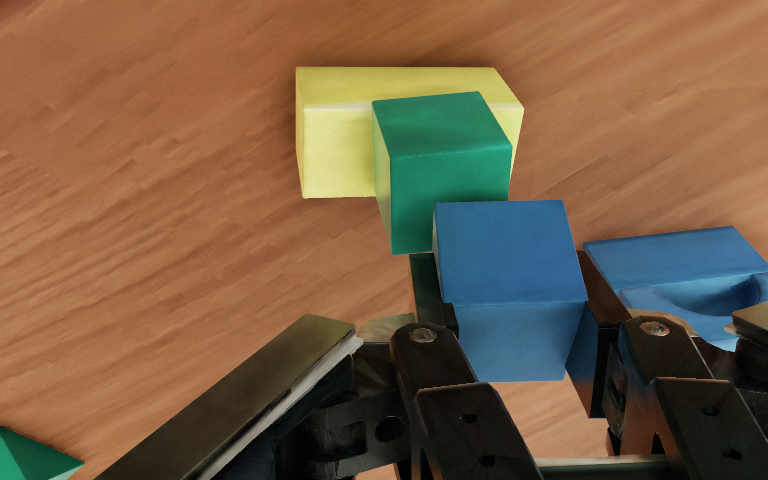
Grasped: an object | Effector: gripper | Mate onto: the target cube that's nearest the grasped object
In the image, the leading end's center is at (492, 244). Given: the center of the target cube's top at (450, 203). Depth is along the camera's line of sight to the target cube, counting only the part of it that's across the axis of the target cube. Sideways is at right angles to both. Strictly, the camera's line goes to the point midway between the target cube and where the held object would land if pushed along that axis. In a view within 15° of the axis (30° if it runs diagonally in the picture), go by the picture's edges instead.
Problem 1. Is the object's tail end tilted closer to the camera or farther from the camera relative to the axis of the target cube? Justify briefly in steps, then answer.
If it were straight, the object would be seen about 41° from end-on
It's seen about 49° from end-on
Its tail end leans 49 - 41 = 8° farther from the camera, so its leading end points closer to the camera
So: Farther
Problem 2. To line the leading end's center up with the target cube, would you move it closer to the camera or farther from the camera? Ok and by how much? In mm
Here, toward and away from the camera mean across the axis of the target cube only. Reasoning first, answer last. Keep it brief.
Leading end at (492, 244), target cube at (450, 203)
Gap along the axis ≈ 9.2 mm
Pushed straight on, it lands at (482, 222)
Its miss has a component of 29.8 px farther from the camera
Scale that way ≈ 3.23 px/mm
Offset = 29.8 / 3.23 = 9.2 mm
So: Closer, 9.2 mm
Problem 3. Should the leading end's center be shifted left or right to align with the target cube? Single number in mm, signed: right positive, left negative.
-5.1
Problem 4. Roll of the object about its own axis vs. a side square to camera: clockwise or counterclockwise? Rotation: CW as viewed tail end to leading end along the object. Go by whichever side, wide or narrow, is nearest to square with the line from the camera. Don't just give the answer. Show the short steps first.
Across its leading end, its midline runs from (431, 246) to (553, 242)
Square to the camera, that would run from (432, 253) to (553, 234)
So it's rolled about 11° clockwise
So: Clockwise
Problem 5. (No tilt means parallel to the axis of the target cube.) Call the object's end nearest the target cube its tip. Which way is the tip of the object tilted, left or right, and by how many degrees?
Right, 12 degrees
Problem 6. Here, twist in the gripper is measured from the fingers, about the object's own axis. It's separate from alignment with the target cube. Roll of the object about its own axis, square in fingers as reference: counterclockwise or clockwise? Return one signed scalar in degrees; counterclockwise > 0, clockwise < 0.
1
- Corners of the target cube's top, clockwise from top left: (389, 157), (514, 144), (505, 244), (391, 257)
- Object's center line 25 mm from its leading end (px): (506, 331)
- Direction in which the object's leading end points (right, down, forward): [-0.02, -0.74, 0.67]
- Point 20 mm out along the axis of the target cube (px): (472, 253)
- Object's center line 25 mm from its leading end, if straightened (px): (525, 315)
